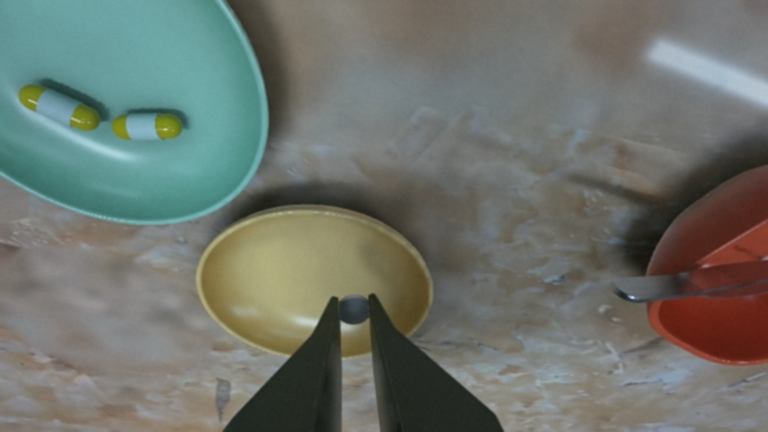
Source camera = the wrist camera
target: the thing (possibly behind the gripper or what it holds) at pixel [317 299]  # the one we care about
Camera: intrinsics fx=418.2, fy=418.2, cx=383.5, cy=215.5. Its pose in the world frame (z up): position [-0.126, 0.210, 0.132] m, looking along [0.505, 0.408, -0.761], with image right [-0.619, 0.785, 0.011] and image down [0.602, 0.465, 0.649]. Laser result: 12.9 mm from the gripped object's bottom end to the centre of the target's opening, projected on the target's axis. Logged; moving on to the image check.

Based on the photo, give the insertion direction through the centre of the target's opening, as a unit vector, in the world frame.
[0.00, 0.00, -1.00]
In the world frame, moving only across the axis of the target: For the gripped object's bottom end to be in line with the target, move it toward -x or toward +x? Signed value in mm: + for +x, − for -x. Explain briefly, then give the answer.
Move to the right ≈ -14.8 mm, along [-0.51, 0.86, 0.00]
Move further from the camera ≈ 14.7 mm, along [0.86, 0.51, 0.00]
x: -14.8 × -0.51 + 14.7 × 0.86 = 20.2 mm
Final answer: 20.2
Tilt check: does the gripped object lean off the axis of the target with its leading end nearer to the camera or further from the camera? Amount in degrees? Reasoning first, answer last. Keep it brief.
Leading end at (353, 305)
10 mm back along its center line: (354, 323)
If it were straight, that would be at (352, 327)
The difference has a component of 3.7 px nearer to the camera
At about 1.64 px/mm, that's 3.7 / 1.64 = 2.3 mm
Its tail end leans asin(2.3 / 10) = 13° that way, so its leading end points further from the camera
Final answer: 13° further
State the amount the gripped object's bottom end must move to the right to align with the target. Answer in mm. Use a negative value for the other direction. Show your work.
Leading end at (353, 305), target at (317, 299)
Gap along the axis ≈ 12.9 mm
Pushed straight in, it lands at (355, 279)
Its miss has a component of 35.9 px to the right
Scale that way ≈ 2.42 px/mm
Offset = 35.9 / 2.42 = 14.8 mm
Final answer: -14.8
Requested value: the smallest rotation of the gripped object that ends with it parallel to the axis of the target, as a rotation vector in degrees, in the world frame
[-4, 13, 0]
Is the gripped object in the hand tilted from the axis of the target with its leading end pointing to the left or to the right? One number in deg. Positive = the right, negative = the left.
-3
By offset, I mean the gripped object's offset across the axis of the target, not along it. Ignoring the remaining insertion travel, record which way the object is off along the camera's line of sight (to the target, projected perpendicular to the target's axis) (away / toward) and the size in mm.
Toward, 14.7 mm
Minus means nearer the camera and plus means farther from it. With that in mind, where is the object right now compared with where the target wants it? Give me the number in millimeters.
-14.7 mm
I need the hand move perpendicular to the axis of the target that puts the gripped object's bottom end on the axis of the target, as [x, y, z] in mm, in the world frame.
[20.1, -5.4, 0.0]
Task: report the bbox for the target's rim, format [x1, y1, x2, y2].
[201, 215, 428, 359]
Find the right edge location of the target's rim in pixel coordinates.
(426, 308)
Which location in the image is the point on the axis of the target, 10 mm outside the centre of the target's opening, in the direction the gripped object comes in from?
(314, 319)
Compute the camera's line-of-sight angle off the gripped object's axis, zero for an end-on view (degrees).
40
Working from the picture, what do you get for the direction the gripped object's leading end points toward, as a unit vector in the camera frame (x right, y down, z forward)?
[-0.09, -0.47, 0.88]
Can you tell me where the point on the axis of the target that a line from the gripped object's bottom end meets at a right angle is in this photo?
(313, 325)
